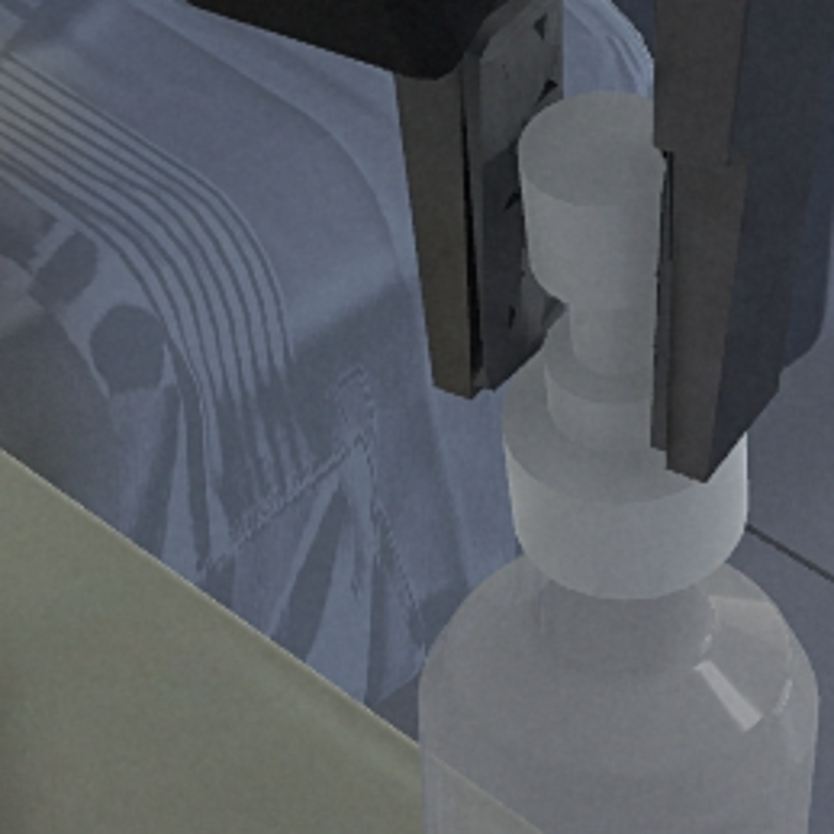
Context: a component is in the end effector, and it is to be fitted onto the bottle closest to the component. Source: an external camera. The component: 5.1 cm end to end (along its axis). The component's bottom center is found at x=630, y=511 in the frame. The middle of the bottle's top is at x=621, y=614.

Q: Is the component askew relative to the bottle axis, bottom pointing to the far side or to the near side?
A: Far side
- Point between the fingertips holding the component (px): x=605, y=381
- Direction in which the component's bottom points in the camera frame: [0.00, 0.60, 0.80]
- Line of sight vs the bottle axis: 47°
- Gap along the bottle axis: 14.7 mm
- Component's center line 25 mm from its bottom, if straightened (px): x=636, y=322
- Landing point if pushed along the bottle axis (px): x=627, y=612
